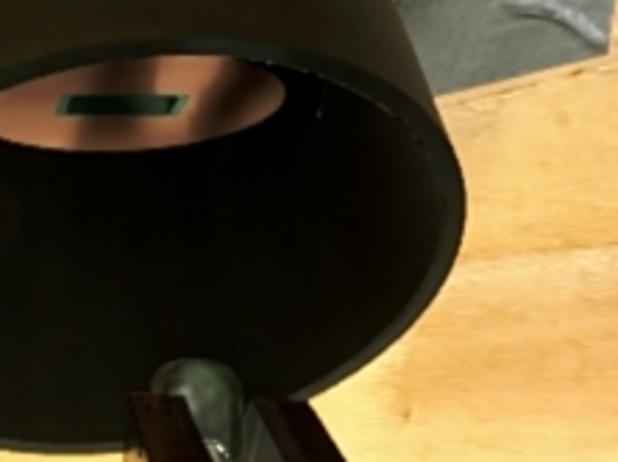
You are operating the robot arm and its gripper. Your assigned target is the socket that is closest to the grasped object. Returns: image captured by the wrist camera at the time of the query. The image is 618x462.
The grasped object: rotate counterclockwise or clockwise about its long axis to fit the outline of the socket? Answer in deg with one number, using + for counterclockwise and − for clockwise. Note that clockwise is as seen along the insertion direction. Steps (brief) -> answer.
Across its leading end, its midline runs from (163, 359) to (226, 363)
Matched to the socket, that would run from (158, 360) to (232, 362)
So it's rolled about 22° clockwise
Answer: +22
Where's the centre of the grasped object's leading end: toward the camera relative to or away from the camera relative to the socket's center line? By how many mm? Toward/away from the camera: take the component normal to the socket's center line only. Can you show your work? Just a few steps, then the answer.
Leading end at (195, 361), socket at (121, 105)
Gap along the axis ≈ 34.2 mm
Pushed straight in, it lands at (186, 94)
Its miss has a component of 7.7 px toward the camera
Scale that way ≈ 2.45 px/mm
Offset = 7.7 / 2.45 = 3.1 mm
Answer: toward, 3.1 mm
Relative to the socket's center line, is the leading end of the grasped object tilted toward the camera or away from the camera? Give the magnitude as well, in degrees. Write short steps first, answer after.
If it were straight, the grasped object would be seen about 82° from end-on
It's seen about 82° from end-on
Its tail end leans 82 - 82 = 0°
Answer: 0°
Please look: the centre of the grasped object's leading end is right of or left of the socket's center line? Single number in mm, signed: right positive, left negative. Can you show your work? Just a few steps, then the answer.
Leading end at (195, 361), socket at (121, 105)
Gap along the axis ≈ 34.2 mm
Pushed straight in, it lands at (186, 94)
Its miss has a component of 65.5 px right
Scale that way ≈ 7.93 px/mm
Offset = 65.5 / 7.93 = 8.3 mm
Answer: +8.3
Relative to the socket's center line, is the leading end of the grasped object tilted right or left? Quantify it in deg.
0°
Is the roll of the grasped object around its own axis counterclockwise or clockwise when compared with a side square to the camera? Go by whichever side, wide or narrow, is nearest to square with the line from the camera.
clockwise
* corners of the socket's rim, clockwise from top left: (71, 95), (181, 95), (168, 115), (63, 114)
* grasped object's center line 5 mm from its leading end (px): (196, 402)
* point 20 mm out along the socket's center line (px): (124, 255)
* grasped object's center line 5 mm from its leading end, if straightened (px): (196, 402)
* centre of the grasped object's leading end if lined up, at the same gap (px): (127, 366)
